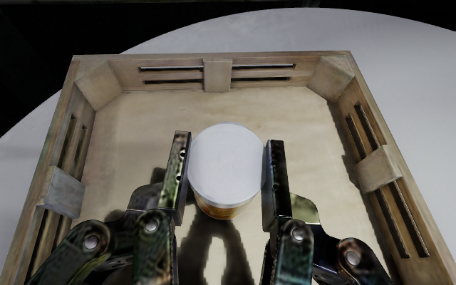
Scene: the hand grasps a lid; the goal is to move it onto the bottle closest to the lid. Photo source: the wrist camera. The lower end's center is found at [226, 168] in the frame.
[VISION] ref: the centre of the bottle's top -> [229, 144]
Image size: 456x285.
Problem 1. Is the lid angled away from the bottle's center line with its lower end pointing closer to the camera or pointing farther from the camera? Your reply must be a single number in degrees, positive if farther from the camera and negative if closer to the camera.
+6
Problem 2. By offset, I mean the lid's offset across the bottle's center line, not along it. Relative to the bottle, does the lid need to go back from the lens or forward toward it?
Back from the lens, 23.1 mm.
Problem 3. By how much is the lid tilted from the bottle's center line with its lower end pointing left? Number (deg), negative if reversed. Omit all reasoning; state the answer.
+1
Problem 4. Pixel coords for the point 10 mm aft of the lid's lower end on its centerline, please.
[227, 162]
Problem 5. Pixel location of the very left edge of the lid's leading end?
[187, 162]
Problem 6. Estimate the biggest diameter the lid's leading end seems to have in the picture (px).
78 px
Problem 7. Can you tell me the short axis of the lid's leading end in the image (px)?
75 px
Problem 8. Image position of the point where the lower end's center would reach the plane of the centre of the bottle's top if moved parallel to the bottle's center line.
[224, 179]
